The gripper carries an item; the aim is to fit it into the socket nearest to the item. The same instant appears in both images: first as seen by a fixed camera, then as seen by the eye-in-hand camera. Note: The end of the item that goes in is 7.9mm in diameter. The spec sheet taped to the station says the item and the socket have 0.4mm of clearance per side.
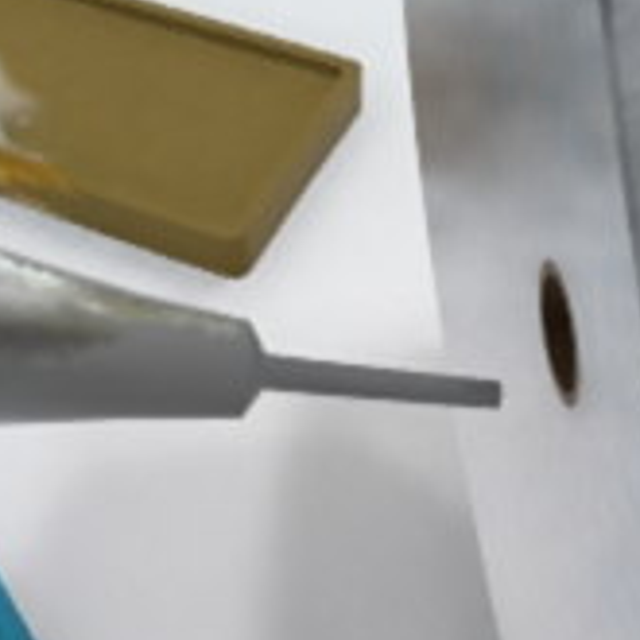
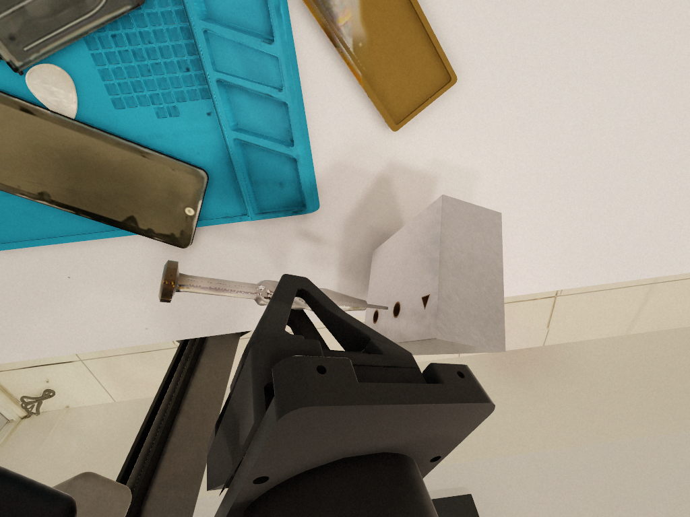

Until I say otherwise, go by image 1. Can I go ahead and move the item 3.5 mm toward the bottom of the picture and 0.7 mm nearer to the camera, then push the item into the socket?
No. That move goes the wrong way. Swing the item's back end 14° toward the bottom of the picture and 8° further from the camera, pivoting on its leading end. Shift the item 3.5 mm toward the top of the picture and 0.7 mm nearer to the camera. Then push it straight in.

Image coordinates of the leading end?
(497, 395)

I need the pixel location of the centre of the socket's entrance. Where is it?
(558, 333)

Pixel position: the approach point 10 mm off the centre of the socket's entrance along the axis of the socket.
(420, 355)

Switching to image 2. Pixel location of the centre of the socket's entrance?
(396, 309)

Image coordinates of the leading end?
(387, 308)

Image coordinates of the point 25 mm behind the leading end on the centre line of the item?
(354, 304)

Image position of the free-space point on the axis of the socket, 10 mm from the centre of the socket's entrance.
(382, 306)

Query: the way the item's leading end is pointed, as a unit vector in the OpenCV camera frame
[0.86, 0.17, 0.49]

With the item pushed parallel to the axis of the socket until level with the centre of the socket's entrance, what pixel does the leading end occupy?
(394, 309)

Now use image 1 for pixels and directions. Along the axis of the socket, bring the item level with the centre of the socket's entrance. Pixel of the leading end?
(564, 383)
